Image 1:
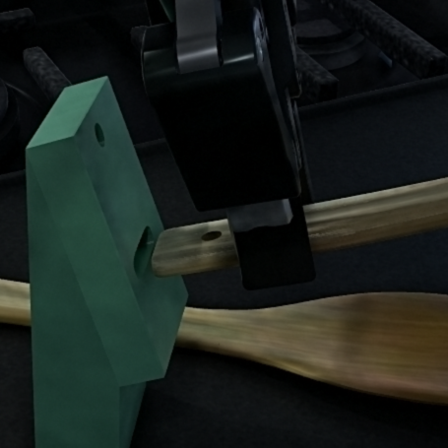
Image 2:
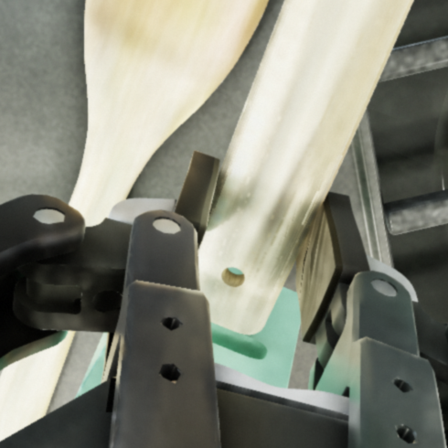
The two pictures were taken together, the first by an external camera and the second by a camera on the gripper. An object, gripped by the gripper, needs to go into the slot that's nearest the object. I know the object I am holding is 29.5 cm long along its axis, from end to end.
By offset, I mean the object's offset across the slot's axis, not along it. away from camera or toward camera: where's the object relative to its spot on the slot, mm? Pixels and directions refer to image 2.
away from camera, 3.2 mm

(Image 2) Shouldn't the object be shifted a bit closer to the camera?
Yes

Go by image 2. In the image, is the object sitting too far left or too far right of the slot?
Left

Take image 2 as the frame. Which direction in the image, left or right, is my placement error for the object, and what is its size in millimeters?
Left, 3.5 mm
